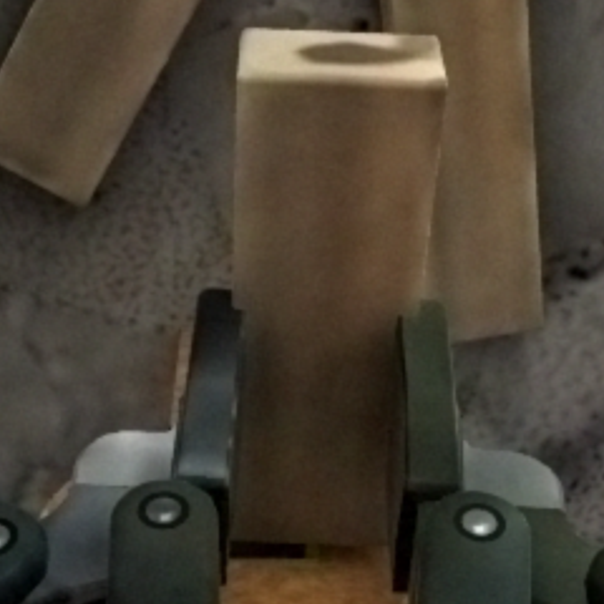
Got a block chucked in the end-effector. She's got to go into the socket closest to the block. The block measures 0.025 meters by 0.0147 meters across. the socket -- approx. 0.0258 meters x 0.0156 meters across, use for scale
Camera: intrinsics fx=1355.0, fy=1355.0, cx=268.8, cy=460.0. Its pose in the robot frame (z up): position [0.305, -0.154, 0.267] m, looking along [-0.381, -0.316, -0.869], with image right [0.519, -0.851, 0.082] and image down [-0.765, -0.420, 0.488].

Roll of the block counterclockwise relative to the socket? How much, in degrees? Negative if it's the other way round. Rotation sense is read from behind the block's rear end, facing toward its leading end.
-5

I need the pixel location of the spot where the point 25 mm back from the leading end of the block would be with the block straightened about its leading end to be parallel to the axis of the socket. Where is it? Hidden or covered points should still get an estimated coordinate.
(321, 370)

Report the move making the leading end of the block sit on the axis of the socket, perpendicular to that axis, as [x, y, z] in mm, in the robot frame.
[-5.2, 10.0, -1.2]

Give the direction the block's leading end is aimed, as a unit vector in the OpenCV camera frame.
[-0.04, 0.77, 0.64]

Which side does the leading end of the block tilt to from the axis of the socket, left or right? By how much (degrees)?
1° right

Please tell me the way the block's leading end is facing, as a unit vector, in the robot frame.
[-0.85, -0.49, -0.19]

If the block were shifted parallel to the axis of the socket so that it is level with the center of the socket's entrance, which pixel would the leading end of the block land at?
(305, 535)

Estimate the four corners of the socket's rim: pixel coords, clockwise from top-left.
(152, 504), (309, 506), (320, 558), (152, 556)

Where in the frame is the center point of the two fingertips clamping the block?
(321, 346)

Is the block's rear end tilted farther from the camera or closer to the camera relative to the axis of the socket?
Closer

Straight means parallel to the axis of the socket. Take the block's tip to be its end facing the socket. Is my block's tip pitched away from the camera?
Yes.

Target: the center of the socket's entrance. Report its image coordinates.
(234, 530)

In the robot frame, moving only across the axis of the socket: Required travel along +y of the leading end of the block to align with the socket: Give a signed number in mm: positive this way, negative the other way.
10

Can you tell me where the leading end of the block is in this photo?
(307, 514)

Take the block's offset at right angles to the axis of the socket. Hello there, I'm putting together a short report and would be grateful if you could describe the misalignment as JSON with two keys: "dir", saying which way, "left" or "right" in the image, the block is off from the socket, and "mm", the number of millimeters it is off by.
{"dir": "right", "mm": 11}

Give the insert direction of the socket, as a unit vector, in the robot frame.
[-0.89, -0.46, 0.00]

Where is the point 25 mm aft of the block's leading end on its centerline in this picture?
(317, 386)

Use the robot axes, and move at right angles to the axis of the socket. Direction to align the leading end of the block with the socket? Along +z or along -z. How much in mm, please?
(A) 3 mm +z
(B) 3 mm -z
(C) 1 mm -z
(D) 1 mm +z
C

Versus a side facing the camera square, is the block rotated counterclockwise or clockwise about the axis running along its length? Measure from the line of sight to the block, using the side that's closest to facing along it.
Counterclockwise
